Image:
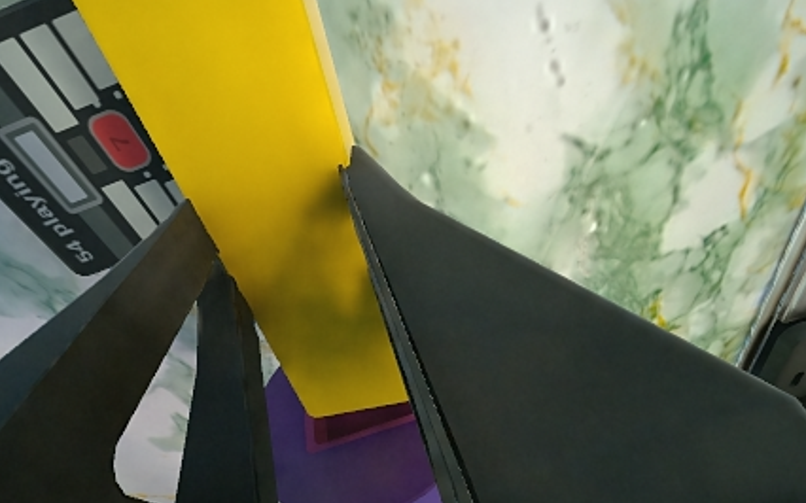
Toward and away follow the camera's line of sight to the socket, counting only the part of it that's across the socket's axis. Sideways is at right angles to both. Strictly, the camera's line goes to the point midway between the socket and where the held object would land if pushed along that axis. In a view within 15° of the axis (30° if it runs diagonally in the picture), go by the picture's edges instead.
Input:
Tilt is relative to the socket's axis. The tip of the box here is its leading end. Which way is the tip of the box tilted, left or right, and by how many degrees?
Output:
Left, 5 degrees

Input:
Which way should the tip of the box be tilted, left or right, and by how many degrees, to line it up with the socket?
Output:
Right, 5 degrees

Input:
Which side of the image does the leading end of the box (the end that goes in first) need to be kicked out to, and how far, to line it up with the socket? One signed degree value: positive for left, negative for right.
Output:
-5°

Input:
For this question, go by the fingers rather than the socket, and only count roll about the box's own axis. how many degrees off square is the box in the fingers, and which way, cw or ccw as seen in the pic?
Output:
5° cw

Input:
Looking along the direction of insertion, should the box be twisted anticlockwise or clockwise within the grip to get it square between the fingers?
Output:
anticlockwise

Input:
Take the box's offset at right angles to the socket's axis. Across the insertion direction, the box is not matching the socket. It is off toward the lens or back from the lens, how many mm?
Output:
Toward the lens, 6.4 mm.

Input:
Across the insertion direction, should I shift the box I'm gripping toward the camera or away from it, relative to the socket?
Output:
I should shift it away from the camera.

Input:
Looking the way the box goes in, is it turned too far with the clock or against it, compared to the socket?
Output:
With it

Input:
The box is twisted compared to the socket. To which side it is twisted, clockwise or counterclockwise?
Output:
Clockwise

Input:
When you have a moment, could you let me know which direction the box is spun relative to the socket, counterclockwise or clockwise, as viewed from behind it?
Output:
Clockwise

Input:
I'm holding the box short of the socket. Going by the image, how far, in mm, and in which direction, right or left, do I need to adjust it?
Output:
2.7 mm, left
